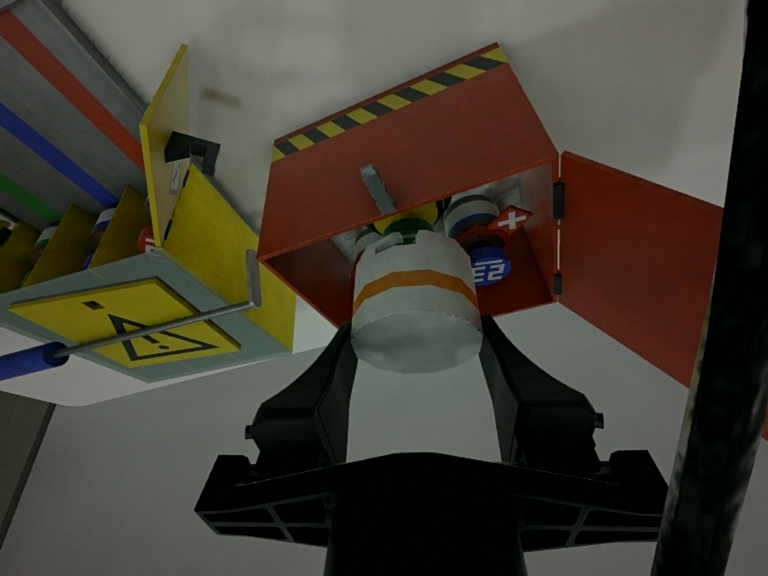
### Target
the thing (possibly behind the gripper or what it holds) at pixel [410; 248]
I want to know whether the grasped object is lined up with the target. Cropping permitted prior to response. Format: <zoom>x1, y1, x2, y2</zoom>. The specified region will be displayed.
<zoom>310, 170, 530, 390</zoom>
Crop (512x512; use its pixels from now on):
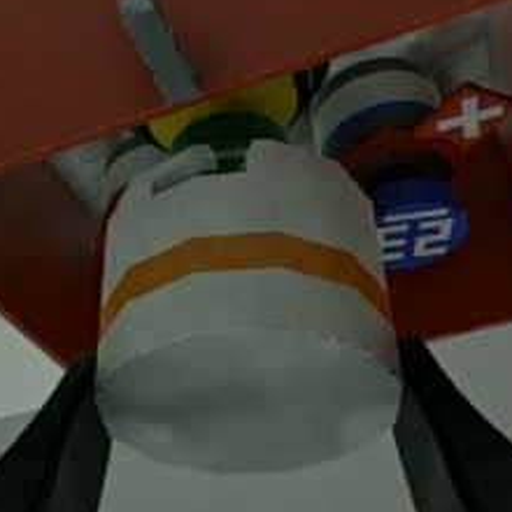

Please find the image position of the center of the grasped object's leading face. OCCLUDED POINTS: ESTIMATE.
[239, 234]

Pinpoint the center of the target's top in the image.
[232, 182]

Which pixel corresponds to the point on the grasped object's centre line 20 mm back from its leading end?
[242, 301]

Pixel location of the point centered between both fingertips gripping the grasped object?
[247, 372]

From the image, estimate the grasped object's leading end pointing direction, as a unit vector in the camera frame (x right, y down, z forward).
[0.01, -0.80, 0.61]

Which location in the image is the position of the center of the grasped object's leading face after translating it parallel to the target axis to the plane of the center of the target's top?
[230, 170]

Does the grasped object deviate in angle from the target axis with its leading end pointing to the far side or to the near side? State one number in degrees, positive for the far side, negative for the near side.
4

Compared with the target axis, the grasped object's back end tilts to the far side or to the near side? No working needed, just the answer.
Near side

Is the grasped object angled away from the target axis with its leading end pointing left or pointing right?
Right

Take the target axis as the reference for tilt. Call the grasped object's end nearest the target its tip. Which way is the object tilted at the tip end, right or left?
Right

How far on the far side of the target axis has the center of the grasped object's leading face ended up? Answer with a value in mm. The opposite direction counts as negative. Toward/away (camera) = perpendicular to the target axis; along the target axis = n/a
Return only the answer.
-5.1
